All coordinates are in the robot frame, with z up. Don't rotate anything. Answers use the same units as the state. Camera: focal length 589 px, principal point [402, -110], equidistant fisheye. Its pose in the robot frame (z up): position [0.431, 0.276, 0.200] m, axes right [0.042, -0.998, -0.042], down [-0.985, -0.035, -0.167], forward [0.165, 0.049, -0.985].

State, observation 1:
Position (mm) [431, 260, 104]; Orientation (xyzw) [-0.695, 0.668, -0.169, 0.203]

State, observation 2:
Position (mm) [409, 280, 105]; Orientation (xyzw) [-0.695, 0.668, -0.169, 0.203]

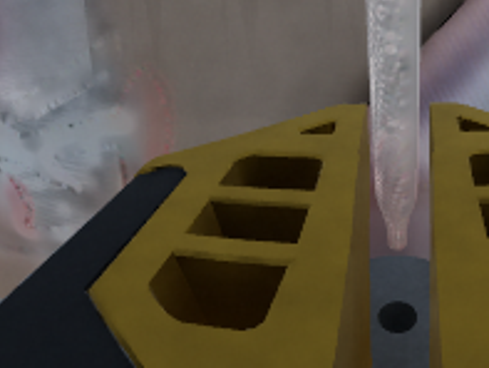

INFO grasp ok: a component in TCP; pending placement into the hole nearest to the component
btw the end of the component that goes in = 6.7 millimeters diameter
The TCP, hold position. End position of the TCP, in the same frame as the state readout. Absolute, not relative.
[409, 280, 105]
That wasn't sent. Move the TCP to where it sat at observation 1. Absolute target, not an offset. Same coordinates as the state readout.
[431, 260, 104]
